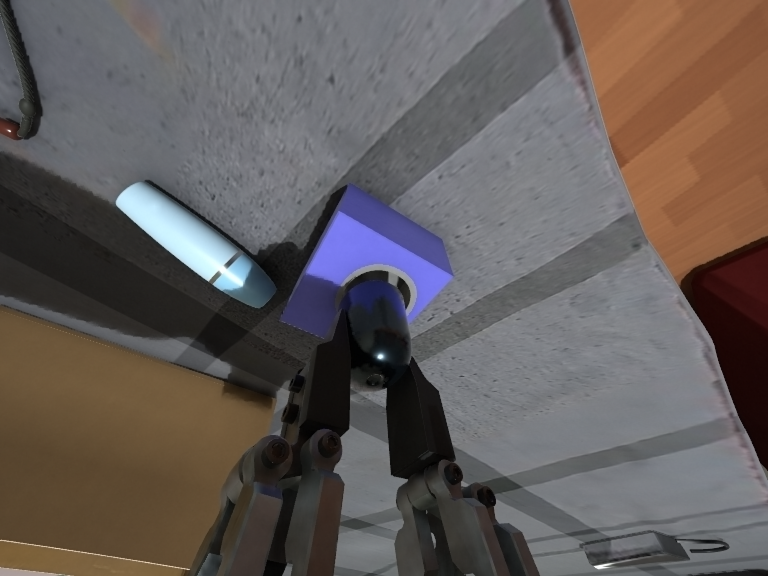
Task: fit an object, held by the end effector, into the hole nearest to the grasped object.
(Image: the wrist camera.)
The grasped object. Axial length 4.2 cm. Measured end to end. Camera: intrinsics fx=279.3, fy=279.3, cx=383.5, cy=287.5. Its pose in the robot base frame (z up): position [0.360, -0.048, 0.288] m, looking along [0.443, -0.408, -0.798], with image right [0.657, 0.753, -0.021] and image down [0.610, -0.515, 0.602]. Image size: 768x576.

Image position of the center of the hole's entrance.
(375, 301)

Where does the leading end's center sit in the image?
(370, 308)

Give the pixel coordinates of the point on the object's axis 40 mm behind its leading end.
(374, 376)

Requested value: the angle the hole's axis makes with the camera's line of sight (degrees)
40 degrees

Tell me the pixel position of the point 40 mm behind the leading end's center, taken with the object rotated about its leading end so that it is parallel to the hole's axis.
(364, 375)

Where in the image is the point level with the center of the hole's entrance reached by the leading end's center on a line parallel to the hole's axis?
(371, 299)

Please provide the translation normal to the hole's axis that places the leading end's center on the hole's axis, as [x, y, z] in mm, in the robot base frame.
[2.5, 0.6, 0.0]

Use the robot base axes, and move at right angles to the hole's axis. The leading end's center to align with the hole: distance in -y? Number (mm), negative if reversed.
-0.6

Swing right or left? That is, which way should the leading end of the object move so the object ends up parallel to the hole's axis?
right

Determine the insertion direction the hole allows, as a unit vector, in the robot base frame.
[0.00, 0.00, -1.00]

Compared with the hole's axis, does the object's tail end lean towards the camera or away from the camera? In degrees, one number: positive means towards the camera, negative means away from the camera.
-1

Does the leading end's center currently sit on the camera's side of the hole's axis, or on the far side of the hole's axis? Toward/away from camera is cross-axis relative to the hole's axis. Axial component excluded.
camera's side

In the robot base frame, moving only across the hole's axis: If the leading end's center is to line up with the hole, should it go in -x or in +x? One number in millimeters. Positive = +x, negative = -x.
2.5

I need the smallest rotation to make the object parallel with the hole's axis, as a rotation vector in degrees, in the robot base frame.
[4, -4, 0]
